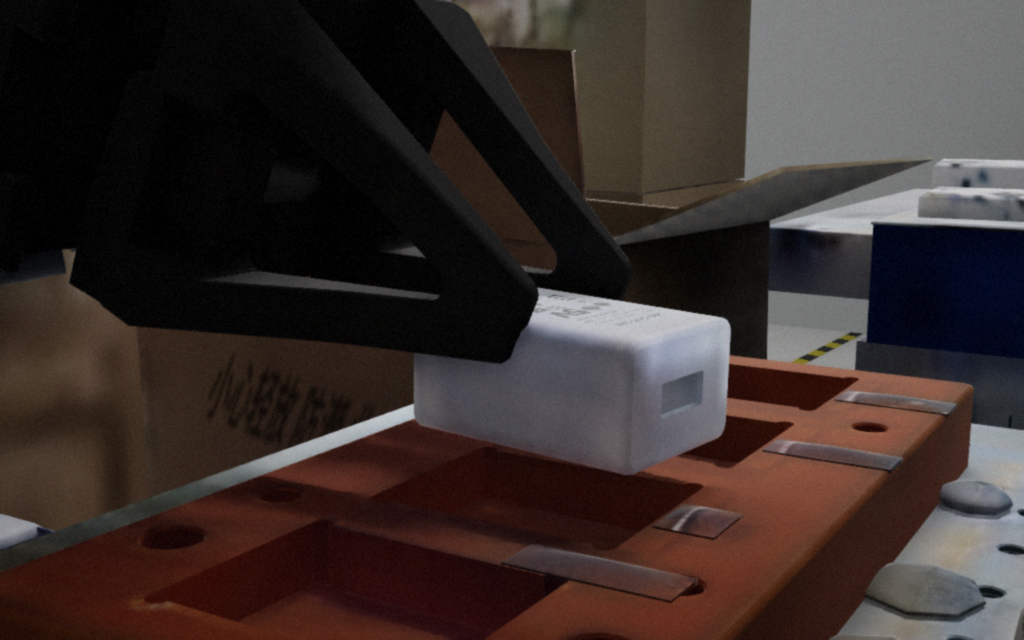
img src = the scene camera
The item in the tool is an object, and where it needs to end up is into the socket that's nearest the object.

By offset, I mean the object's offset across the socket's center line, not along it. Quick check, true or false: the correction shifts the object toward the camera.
True
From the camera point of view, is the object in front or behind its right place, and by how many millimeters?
Behind, 9 mm
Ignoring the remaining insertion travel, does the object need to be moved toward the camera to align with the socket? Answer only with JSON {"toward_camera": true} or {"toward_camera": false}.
{"toward_camera": true}
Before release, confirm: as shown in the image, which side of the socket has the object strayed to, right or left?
Right
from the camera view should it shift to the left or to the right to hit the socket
to the left
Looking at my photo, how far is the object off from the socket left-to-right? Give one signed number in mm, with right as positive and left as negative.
+5 mm
